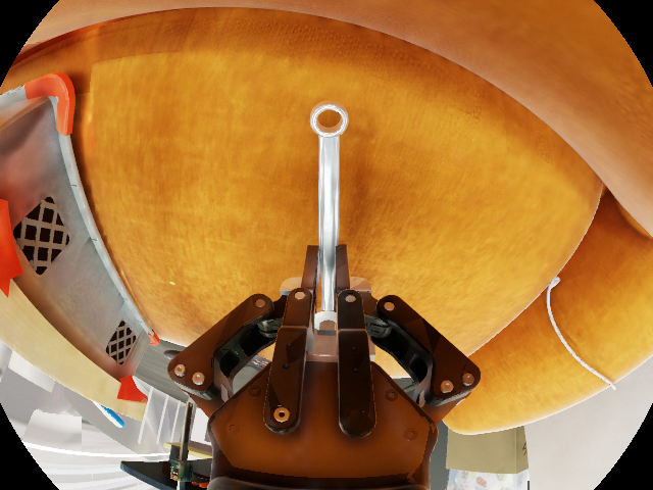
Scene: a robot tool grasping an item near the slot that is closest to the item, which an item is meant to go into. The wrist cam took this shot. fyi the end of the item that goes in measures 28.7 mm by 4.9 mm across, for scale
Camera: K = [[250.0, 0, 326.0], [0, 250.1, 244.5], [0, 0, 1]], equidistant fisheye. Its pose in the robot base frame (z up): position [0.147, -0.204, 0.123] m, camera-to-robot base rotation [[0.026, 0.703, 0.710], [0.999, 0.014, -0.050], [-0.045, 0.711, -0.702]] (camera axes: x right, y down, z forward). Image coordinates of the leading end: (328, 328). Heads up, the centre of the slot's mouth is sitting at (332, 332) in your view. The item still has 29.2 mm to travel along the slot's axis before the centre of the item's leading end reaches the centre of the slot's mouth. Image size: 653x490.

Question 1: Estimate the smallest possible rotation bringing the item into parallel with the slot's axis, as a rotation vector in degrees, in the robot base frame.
[0, 9, 1]
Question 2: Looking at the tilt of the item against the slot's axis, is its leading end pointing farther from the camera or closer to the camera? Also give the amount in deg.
8.9 degrees closer
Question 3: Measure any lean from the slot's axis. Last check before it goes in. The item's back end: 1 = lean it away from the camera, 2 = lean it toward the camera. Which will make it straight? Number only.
2
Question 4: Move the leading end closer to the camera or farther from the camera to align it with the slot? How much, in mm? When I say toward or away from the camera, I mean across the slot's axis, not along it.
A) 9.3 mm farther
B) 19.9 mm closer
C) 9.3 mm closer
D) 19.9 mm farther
A
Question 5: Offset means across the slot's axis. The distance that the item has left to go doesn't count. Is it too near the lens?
Yes
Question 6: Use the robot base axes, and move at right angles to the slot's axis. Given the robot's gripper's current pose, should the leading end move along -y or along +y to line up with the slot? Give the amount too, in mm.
3.2 mm +y
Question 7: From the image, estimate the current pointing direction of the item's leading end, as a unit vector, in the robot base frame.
[0.99, -0.02, 0.16]
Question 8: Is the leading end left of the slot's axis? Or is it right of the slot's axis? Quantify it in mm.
3.8 mm left
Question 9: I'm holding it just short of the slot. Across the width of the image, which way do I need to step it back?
To the right.
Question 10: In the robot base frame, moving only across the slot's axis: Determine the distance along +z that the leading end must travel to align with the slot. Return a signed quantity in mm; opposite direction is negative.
-9.5
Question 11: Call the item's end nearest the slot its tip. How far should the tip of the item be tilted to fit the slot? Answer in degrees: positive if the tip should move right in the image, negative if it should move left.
+1.6°
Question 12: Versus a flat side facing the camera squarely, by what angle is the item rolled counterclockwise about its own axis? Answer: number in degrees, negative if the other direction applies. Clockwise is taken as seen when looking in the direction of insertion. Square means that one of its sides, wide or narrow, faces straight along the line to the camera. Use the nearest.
+1.8
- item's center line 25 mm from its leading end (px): (328, 310)
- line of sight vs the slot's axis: 24.6 degrees
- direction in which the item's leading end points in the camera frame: [0.00, 0.81, 0.59]
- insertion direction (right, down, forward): [0.03, 0.70, 0.71]
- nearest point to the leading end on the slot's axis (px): (332, 318)
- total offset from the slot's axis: 10.0 mm
